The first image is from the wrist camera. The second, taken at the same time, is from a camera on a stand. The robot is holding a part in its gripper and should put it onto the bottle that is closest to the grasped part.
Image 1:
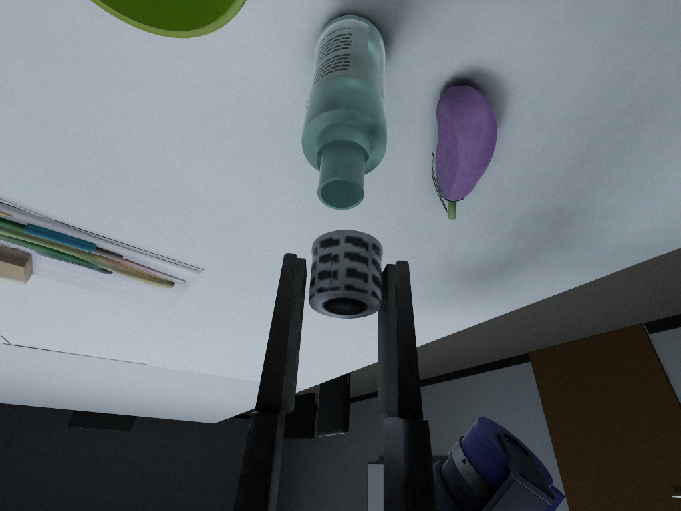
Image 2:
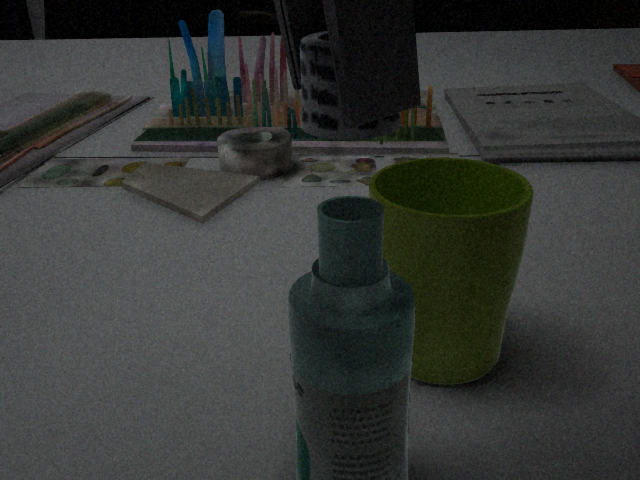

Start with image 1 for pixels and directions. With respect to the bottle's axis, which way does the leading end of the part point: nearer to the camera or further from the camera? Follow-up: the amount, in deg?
Nearer, 1°
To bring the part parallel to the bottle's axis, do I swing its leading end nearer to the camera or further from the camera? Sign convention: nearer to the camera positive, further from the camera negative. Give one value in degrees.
-1
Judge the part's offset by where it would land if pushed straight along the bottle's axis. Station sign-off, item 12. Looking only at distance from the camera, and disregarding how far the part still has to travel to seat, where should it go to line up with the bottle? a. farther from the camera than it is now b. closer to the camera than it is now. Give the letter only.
b
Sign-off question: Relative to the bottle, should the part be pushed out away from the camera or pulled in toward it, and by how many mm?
In toward the camera, 1.6 mm
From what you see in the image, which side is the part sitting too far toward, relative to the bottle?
The right
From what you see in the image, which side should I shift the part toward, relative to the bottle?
The left
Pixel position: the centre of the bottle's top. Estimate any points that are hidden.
[340, 194]
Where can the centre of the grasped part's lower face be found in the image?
[347, 250]
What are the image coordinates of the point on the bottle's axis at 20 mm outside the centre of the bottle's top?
[338, 232]
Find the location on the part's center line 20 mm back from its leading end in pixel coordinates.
[345, 298]
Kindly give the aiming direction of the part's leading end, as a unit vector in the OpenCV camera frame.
[0.05, -0.85, 0.52]
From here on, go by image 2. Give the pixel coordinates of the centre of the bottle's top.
[350, 208]
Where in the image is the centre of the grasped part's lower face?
[350, 123]
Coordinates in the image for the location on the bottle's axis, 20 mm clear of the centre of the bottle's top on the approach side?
[349, 144]
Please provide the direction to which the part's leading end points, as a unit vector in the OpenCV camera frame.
[0.04, 0.89, 0.46]
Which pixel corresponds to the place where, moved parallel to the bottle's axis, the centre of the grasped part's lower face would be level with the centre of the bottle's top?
[351, 214]
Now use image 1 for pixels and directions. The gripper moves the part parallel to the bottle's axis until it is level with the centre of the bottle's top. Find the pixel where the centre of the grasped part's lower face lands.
[349, 197]
